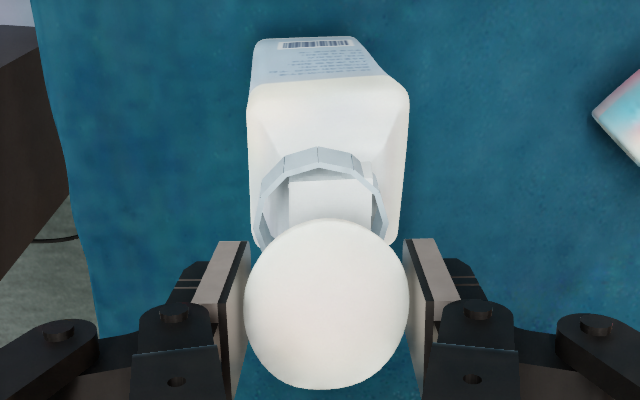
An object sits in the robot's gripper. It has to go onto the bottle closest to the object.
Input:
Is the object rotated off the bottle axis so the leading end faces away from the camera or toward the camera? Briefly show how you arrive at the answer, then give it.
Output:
If it were straight, the object would be seen about 31° from end-on
It's seen about 10° from end-on
Its back end leans 31 - 10 = 21° toward the camera, so its leading end points away from the camera
=> away
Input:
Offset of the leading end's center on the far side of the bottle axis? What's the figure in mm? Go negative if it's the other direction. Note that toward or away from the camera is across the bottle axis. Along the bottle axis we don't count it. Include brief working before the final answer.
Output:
Leading end at (325,298), bottle at (321,224)
Gap along the axis ≈ 10.8 mm
Pushed straight on, it lands at (324,275)
Its miss has a component of 50.1 px away from the camera
Scale that way ≈ 3.69 px/mm
Offset = 50.1 / 3.69 = 13.6 mm
=> 13.6
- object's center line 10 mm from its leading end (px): (326,306)
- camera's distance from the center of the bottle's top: 16.5 cm
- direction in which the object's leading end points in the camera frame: [0.00, -0.03, 1.00]
